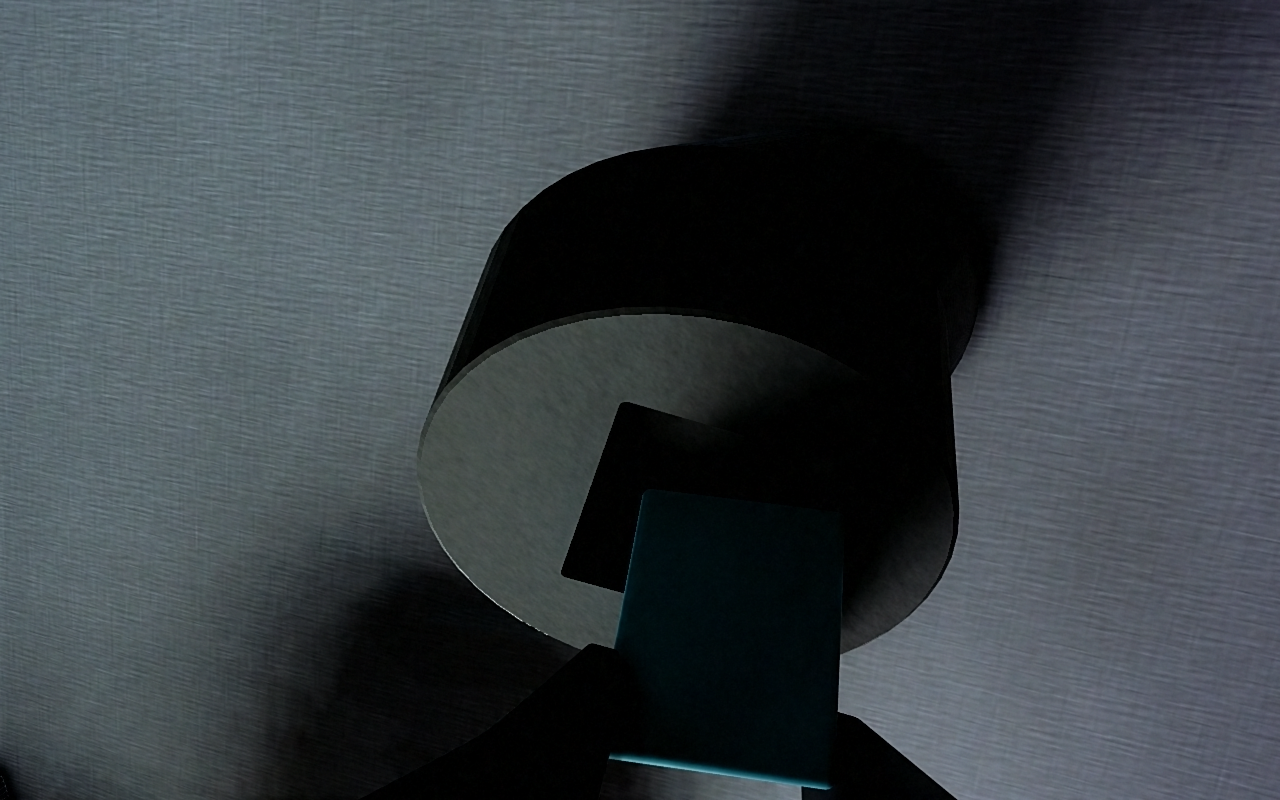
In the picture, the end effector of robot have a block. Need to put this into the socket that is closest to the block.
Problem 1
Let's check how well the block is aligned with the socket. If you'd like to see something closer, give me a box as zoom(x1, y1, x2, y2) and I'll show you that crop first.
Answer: zoom(320, 90, 1030, 800)
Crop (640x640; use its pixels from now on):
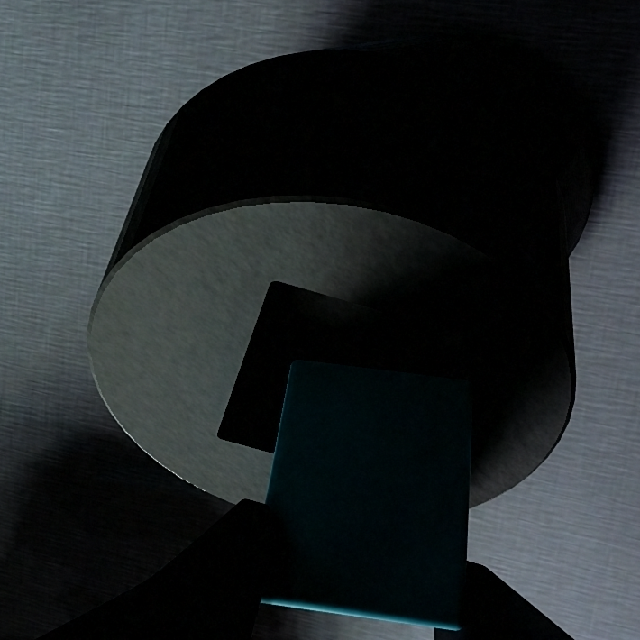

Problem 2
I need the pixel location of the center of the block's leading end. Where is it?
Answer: (373, 441)

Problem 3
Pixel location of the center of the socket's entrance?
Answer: (324, 388)

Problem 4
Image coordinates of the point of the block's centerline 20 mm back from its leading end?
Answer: (361, 547)

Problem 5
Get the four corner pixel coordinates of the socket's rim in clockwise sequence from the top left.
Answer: (271, 279), (450, 330), (369, 479), (215, 437)

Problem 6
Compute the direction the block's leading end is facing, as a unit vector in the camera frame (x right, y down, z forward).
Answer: [0.15, -0.73, 0.67]

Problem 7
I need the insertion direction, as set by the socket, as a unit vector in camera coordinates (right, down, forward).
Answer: [0.14, -0.68, 0.72]

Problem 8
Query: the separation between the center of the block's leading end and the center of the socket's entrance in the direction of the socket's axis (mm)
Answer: 4.3

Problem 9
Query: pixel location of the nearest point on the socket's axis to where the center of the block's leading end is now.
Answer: (321, 407)

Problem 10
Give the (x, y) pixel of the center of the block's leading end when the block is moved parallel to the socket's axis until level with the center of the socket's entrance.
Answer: (375, 421)

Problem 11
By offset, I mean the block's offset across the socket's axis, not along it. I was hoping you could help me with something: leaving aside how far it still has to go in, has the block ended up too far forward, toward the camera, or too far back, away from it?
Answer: back

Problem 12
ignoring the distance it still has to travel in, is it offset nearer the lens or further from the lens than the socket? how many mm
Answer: further from the lens, 6.8 mm

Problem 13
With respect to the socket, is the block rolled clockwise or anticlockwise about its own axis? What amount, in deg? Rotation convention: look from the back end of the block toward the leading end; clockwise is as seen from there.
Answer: 13° anticlockwise

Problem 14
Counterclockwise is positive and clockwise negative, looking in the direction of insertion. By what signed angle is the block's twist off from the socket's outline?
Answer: +13°

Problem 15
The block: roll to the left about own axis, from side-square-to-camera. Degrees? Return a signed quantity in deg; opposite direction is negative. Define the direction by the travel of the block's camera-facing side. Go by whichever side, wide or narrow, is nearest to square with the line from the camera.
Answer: 0

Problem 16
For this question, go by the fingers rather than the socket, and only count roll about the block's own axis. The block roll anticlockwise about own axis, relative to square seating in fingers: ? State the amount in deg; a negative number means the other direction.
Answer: +14

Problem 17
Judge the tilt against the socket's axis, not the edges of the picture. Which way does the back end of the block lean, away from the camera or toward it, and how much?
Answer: Away from the camera, 4 degrees.

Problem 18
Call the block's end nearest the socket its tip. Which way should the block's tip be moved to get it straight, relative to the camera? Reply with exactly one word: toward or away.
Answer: away
